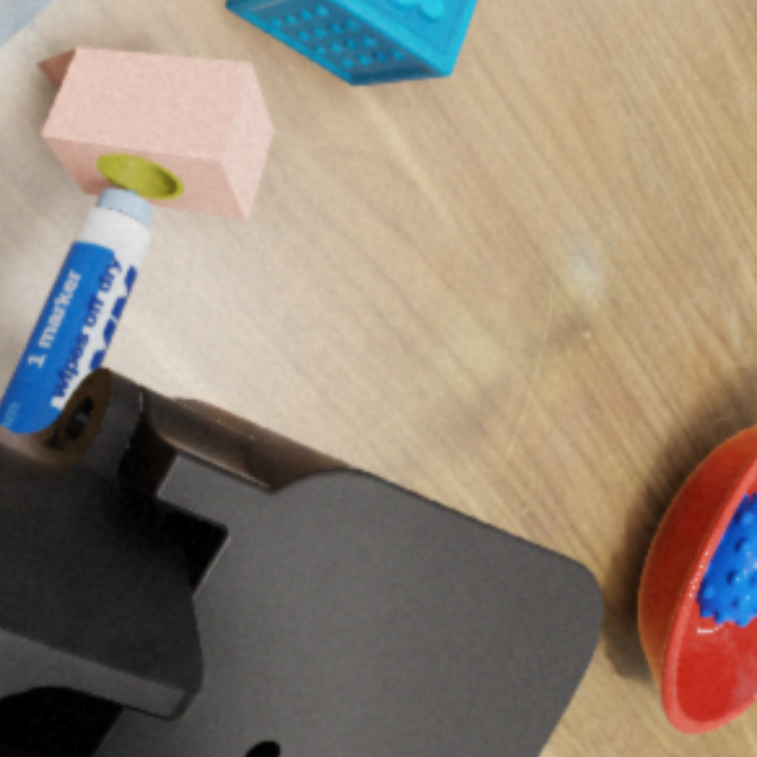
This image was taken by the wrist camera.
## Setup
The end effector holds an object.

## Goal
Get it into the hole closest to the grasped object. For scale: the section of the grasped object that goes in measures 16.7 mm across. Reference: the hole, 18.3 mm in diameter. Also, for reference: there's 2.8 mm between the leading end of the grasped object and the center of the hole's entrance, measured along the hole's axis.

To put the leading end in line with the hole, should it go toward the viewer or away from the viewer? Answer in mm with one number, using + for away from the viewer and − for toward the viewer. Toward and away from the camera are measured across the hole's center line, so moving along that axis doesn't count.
-2
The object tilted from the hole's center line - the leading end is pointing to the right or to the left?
right
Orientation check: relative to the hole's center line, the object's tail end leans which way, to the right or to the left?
left
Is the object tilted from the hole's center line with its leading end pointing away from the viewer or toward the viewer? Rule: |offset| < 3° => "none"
none
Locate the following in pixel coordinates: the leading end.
(132, 189)
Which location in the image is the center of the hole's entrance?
(139, 177)
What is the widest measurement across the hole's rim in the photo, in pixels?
78
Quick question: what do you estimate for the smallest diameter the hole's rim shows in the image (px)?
31
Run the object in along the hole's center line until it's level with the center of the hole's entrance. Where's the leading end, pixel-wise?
(136, 179)
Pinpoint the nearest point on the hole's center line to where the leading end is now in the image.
(136, 187)
